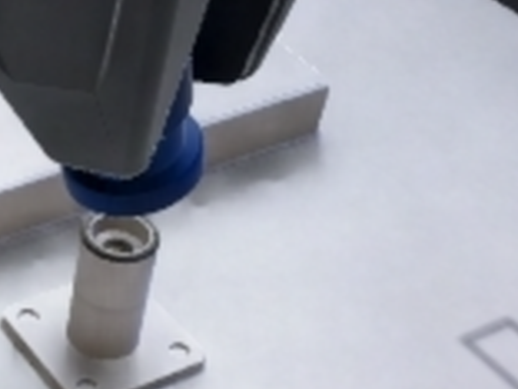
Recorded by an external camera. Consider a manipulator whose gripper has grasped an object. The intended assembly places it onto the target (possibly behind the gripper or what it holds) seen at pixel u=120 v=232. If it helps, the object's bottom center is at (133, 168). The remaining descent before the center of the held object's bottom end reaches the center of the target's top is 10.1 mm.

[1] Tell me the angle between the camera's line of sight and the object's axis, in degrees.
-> 45

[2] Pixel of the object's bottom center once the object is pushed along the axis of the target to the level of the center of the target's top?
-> (120, 245)

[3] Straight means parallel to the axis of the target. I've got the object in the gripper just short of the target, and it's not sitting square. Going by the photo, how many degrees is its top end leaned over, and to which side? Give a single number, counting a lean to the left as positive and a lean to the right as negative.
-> 13°

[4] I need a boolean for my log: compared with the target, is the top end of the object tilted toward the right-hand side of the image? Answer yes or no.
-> no

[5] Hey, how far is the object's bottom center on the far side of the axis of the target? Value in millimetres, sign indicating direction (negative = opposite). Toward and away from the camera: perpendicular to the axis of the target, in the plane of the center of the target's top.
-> -2

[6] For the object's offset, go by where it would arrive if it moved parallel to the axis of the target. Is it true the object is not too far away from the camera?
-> Yes

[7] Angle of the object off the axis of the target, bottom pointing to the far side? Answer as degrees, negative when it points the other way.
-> 10

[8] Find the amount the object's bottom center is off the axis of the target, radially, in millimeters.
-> 2
